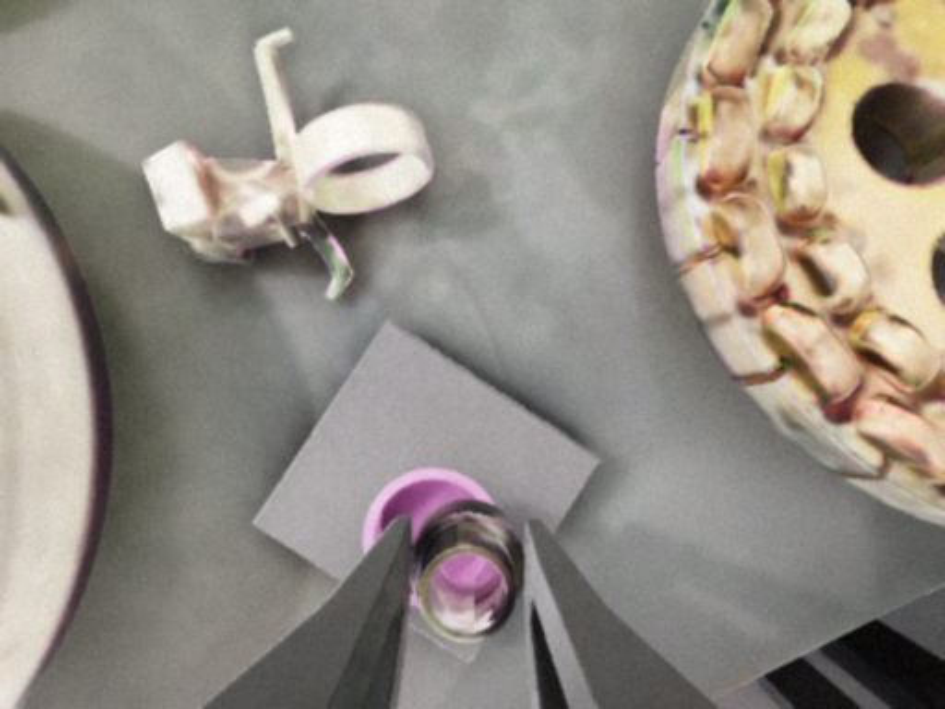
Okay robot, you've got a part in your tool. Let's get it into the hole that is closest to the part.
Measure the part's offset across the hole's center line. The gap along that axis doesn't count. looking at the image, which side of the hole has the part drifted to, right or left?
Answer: right
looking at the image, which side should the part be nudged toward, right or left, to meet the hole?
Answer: left
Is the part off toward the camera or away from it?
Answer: toward
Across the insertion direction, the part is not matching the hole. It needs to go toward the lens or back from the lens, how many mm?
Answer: Back from the lens, 2.2 mm.
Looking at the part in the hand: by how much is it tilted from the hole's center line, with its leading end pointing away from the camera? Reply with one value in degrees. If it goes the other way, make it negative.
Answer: -1
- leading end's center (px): (467, 552)
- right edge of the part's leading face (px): (522, 555)
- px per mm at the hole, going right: 4.0
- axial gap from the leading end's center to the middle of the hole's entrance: 14.8 mm
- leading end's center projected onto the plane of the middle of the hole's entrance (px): (466, 530)
